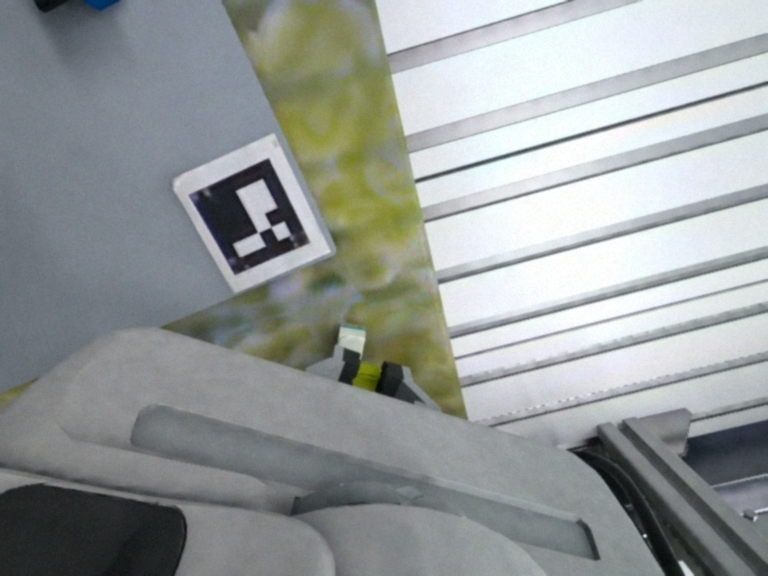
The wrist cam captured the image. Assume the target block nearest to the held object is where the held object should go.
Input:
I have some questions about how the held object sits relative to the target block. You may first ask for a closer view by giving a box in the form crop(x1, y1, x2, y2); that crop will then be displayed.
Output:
crop(320, 320, 420, 420)
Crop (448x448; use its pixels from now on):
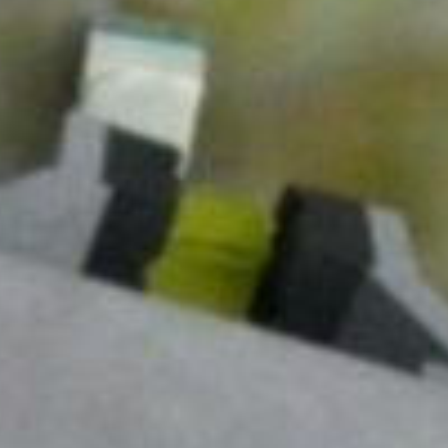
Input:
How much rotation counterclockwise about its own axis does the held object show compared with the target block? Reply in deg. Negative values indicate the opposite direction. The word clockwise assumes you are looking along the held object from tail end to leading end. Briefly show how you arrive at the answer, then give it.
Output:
Across its leading end, its midline runs from (133, 240) to (254, 262)
Matched to the target block, that would run from (133, 242) to (255, 260)
So it's rolled about 2° clockwise
Final answer: -2
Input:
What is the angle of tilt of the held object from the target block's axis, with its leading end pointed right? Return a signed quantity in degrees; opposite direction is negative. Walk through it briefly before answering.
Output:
Leading end at (194, 251)
10 mm back along its center line: (193, 296)
If it were straight, that would be at (193, 297)
The difference has a component of 0.6 px right
At about 8.24 px/mm, that's 0.6 / 8.24 = 0.1 mm
Its tail end leans asin(0.1 / 10) = 1° that way, so its leading end points left
Final answer: -1
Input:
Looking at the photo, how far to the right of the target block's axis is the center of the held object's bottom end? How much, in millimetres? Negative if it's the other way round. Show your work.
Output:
Leading end at (194, 251), target block at (128, 155)
Gap along the axis ≈ 16.4 mm
Pushed straight on, it lands at (196, 184)
Its miss has a component of 69.8 px right
Scale that way ≈ 7.34 px/mm
Offset = 69.8 / 7.34 = 9.5 mm
Final answer: 9.5
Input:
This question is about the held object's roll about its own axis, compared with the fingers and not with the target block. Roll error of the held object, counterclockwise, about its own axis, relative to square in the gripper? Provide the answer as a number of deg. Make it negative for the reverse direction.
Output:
8
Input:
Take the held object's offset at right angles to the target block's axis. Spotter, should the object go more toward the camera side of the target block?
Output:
Yes
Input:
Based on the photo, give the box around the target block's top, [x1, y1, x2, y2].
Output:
[66, 76, 192, 231]
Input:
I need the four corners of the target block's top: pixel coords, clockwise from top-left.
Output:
(91, 76), (192, 92), (164, 231), (66, 216)
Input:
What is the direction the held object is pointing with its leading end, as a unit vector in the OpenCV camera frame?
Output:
[-0.04, -0.32, 0.95]
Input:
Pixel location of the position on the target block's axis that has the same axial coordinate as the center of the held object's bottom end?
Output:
(121, 220)
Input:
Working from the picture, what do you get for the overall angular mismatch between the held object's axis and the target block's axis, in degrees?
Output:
1
